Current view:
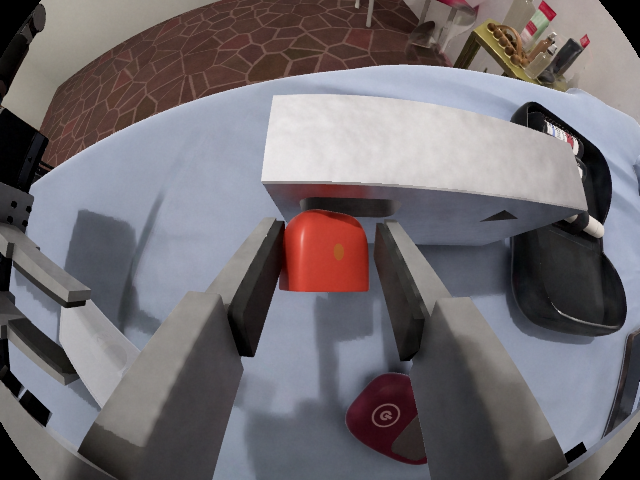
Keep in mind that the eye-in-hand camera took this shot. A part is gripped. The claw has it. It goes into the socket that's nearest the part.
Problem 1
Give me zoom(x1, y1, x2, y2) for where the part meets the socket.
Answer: zoom(200, 100, 440, 340)
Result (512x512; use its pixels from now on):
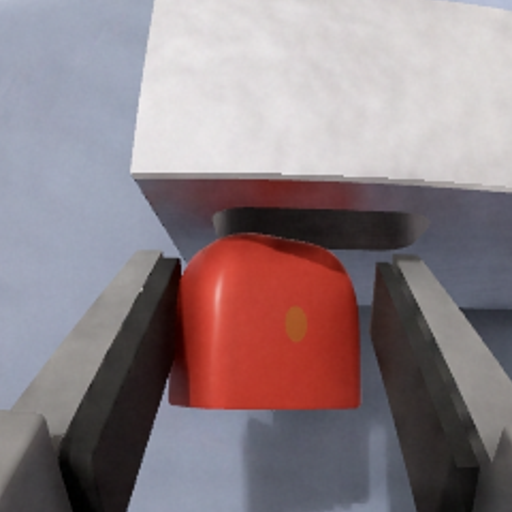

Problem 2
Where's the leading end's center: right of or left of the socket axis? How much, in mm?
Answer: left, 8.0 mm

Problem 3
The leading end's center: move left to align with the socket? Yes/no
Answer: no

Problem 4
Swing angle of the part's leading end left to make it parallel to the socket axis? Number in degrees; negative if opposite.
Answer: -0.5

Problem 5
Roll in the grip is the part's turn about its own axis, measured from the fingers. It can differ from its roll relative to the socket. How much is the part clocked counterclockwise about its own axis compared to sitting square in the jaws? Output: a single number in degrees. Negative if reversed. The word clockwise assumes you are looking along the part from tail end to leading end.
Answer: -30.5

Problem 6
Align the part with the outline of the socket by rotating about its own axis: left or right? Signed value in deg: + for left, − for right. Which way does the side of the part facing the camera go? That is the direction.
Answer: 30.0

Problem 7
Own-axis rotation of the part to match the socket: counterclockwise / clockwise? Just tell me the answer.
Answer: counterclockwise
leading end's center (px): [269, 243]
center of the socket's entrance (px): [319, 231]
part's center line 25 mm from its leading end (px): [266, 404]
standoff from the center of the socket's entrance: 2.3 mm
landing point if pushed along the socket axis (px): [269, 229]
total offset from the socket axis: 8.0 mm
